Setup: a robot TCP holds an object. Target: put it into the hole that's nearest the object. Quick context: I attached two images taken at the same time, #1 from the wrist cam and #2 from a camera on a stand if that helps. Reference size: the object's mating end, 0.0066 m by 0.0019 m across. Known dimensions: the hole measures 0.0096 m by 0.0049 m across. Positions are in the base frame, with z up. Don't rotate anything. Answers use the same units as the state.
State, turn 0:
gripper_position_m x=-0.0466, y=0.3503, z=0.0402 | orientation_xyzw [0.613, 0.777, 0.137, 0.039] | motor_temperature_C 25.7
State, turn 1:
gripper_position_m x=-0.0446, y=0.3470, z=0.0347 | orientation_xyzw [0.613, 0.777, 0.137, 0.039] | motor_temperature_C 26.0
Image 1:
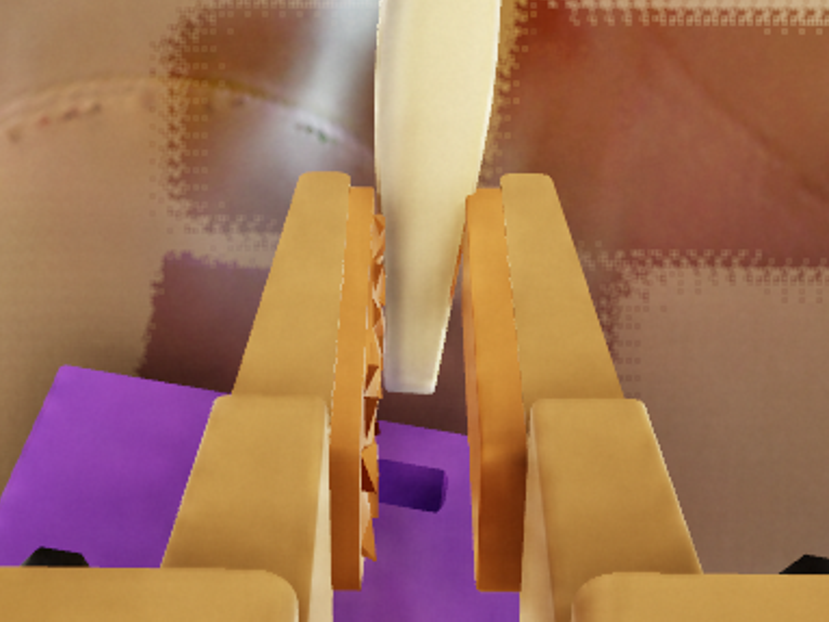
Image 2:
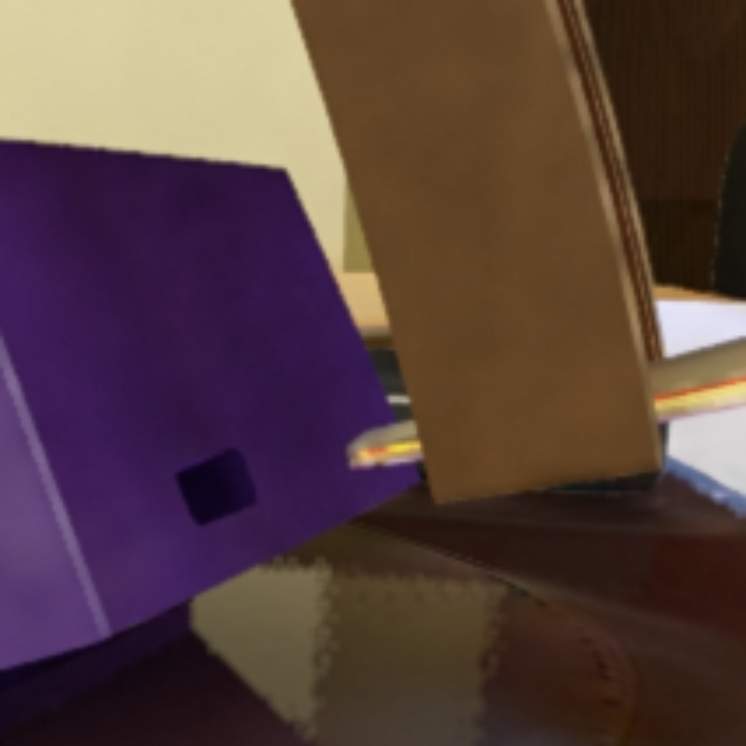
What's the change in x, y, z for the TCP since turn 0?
x=0.0020, y=-0.0033, z=-0.0055
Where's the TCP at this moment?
x=-0.0446, y=0.3470, z=0.0347
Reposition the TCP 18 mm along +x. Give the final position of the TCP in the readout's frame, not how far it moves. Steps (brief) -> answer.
Now at x=-0.0446, y=0.3470, z=0.0347
Move by x=0.0180, y=0.0000, z=0.0000
x: -0.0446 + 0.0180 = -0.0266
y: 0.3470 + 0.0000 = 0.3470
z: 0.0347 + 0.0000 = 0.0347
So: x=-0.0266, y=0.3470, z=0.0347
